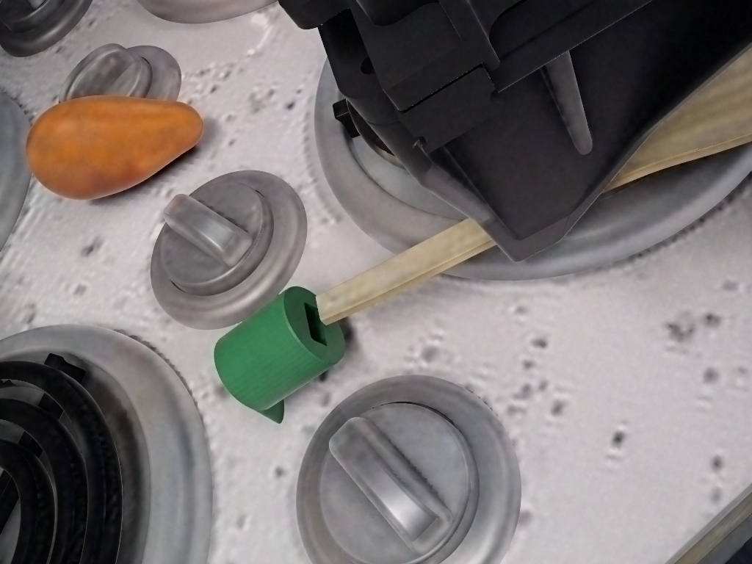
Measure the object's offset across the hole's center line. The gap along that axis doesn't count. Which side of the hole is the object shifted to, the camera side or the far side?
The camera side, 1.8 mm.
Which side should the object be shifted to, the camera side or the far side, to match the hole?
The far side, 1.8 mm.
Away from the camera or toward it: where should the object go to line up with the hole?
Away from it
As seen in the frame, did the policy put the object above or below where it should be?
Above
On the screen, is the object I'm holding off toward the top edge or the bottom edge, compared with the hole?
top
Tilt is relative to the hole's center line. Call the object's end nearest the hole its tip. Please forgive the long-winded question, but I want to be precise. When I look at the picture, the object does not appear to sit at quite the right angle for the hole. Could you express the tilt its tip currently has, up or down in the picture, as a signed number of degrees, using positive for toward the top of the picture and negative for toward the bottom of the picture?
+8°
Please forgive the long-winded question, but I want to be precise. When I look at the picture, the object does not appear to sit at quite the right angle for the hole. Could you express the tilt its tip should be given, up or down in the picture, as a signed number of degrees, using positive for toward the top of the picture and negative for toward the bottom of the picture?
-8°
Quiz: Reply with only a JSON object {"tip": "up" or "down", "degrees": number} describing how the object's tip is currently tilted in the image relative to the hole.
{"tip": "up", "degrees": 8}
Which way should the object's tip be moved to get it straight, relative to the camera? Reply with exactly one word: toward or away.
away
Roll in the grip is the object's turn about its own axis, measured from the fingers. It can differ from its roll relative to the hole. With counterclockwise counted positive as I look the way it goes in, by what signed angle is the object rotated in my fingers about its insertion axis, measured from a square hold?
-6°
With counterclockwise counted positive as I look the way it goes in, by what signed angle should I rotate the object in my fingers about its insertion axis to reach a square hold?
6°
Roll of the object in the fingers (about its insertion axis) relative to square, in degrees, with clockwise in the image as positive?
6°
